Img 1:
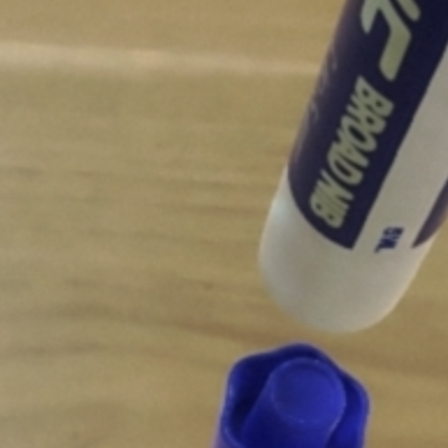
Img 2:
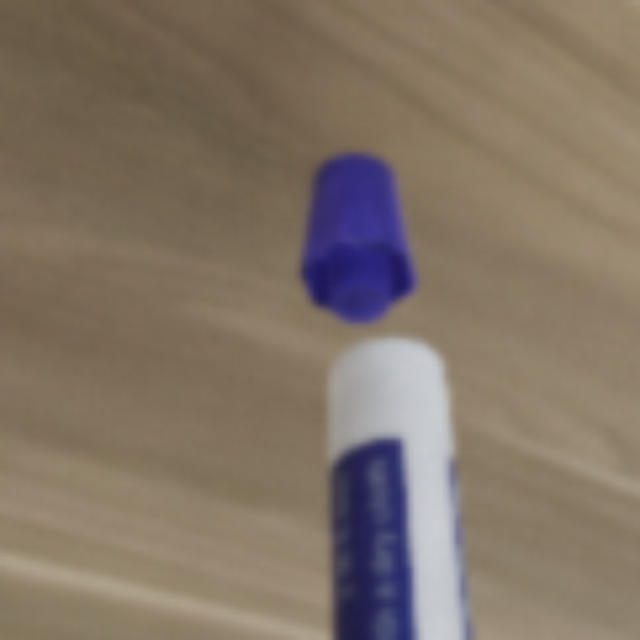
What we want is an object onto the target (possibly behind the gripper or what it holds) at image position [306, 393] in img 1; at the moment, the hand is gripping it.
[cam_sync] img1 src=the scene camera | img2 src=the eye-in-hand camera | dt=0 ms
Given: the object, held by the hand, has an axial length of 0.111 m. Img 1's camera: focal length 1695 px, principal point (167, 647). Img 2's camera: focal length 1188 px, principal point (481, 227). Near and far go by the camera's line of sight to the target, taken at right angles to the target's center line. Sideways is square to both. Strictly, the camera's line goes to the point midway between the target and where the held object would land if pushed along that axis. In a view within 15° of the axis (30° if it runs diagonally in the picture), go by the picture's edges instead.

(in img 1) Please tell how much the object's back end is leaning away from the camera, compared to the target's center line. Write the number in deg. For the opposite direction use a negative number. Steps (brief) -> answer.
If it were straight, the object would be seen about 33° from end-on
It's seen about 33° from end-on
Its back end leans 33 - 33 = 0°
Answer: 0
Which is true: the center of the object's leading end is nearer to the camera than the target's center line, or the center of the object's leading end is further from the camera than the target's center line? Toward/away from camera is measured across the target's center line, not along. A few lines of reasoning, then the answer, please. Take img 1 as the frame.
Img 1: leading end at (331, 265), target at (306, 393)
Img 2: leading end at (386, 372), target at (360, 305)
Let g be the gap along the axis, d the offset away from img 1's camera, and s the offset to the right in img 1
s ≈ -4.3 mm
In img 1 it looks 13.8 mm out along the axis: 0.48 g + 0.88 d + 0.02 s = 13.8
In img 2 it looks 10.3 mm out along the axis: 0.77 g - 0.26 d + 0.58 s = 10.3
Solving: g = 18.5 mm, d = 5.7 mm
Answer: Further
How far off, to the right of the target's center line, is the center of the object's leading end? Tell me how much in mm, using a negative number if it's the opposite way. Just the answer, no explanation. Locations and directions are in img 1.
-4.3
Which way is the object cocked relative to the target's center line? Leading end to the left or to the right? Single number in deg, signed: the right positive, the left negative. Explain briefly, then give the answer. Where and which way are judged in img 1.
Leading end at (331, 265)
30 mm back along its center line: (403, 107)
If it were straight, that would be at (408, 110)
The difference has a component of 6.1 px to the left
At about 10.42 px/mm, that's 6.1 / 10.42 = 0.6 mm
Its back end leans asin(0.6 / 30) = 1° that way, so its leading end points to the right
Answer: 1
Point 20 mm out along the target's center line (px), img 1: (348, 316)
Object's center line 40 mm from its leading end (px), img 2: (401, 624)
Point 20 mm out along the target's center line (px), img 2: (365, 406)
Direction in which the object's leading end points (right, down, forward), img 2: [-0.10, -0.71, 0.70]
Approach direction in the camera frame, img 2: [-0.11, -0.72, 0.68]
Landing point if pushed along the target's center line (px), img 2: (380, 279)
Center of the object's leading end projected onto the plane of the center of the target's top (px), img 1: (294, 340)
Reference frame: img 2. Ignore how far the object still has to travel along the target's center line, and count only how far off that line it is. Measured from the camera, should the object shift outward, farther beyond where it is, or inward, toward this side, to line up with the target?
Outward
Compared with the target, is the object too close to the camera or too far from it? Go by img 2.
Too close
